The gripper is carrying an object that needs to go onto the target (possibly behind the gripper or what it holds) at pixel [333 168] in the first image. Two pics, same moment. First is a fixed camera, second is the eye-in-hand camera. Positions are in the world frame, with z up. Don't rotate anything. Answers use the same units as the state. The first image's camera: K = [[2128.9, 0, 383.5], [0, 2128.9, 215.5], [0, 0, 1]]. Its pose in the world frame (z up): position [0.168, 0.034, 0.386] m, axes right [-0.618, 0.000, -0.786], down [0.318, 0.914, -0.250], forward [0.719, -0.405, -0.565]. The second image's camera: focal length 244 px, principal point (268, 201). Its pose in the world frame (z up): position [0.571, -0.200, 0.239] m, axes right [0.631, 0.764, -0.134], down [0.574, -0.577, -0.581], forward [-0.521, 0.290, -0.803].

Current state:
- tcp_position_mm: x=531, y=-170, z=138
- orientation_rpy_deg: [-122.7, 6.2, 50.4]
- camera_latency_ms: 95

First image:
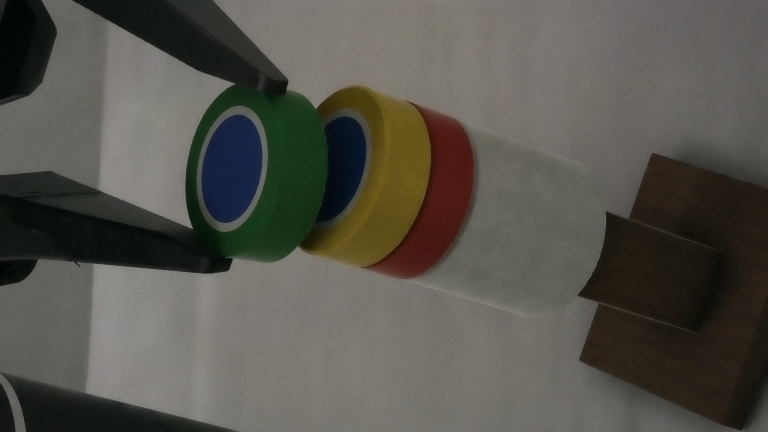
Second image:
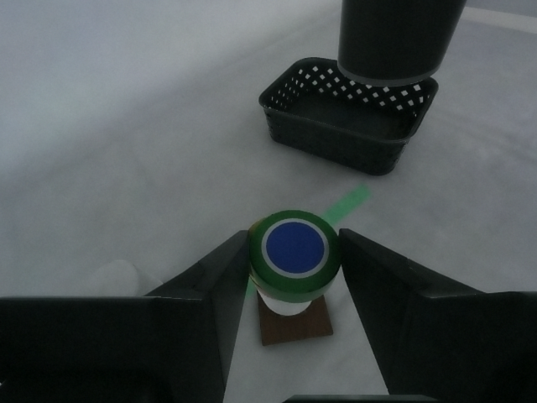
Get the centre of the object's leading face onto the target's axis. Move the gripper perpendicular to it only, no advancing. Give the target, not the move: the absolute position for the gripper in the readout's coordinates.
x=518, y=-169, z=138
